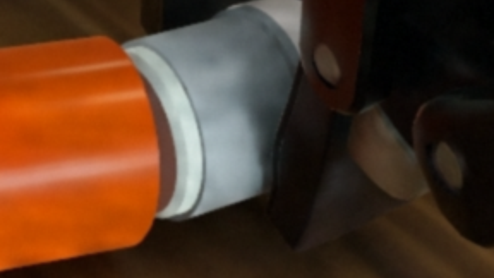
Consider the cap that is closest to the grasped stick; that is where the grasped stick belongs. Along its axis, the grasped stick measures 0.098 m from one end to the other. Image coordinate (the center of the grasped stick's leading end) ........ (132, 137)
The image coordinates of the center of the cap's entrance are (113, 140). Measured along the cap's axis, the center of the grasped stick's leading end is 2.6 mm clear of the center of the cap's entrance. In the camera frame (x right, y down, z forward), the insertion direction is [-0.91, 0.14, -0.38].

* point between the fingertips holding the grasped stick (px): (275, 114)
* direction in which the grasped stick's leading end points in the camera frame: [-0.86, 0.25, -0.44]
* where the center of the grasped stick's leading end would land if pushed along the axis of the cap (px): (114, 140)
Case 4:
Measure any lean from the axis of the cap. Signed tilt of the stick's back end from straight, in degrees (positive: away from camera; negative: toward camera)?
+4°
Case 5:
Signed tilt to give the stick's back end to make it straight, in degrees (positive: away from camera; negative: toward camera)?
-4°
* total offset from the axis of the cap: 0.2 mm
